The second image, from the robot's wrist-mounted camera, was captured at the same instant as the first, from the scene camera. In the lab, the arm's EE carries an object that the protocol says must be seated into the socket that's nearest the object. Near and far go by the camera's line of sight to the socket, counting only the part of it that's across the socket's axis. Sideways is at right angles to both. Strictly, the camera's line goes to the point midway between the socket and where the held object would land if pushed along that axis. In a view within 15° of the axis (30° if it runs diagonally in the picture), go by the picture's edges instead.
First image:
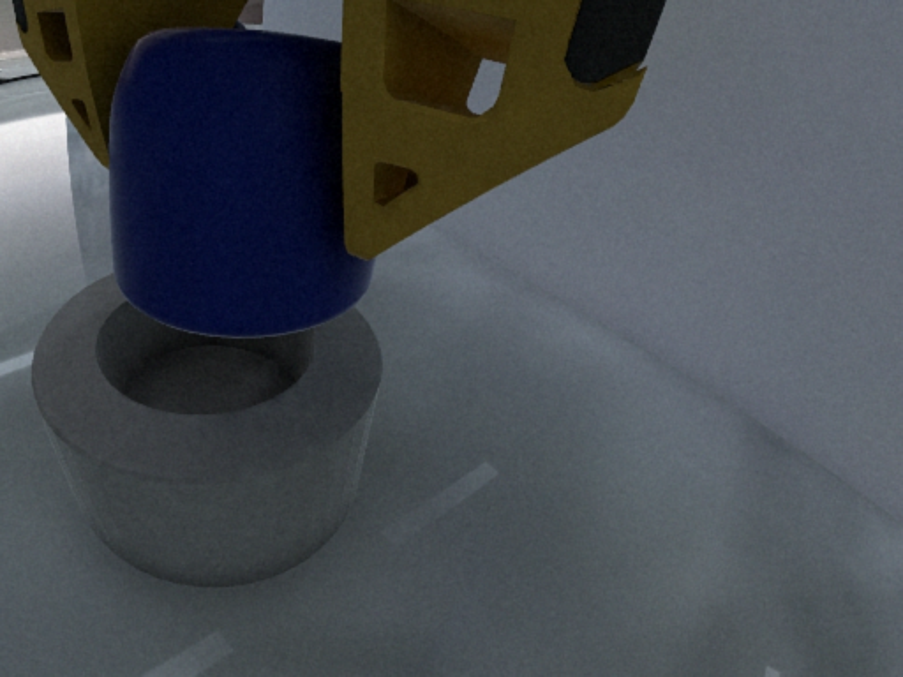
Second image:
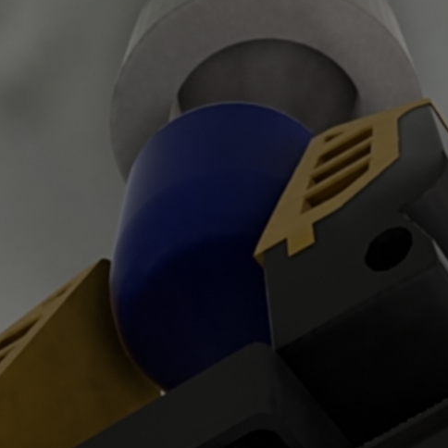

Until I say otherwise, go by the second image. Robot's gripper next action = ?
Shift the object 7.3 mm right and 5.2 mm towards the camera. Then guide it straight in.
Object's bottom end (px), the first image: x=243, y=270
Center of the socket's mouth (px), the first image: x=205, y=333
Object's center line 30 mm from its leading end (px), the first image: x=261, y=88
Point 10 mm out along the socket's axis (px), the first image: x=204, y=288
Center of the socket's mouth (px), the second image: x=267, y=129
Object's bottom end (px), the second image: x=233, y=192
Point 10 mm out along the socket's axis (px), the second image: x=268, y=153
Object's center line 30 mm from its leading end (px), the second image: x=233, y=291
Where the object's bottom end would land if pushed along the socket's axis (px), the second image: x=235, y=149
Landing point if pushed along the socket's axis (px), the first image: x=240, y=350

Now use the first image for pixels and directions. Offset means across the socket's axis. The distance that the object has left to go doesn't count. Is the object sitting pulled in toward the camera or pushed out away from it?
Pulled in toward the camera, 5.7 mm.

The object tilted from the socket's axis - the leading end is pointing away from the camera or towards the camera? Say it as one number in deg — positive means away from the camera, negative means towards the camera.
-1
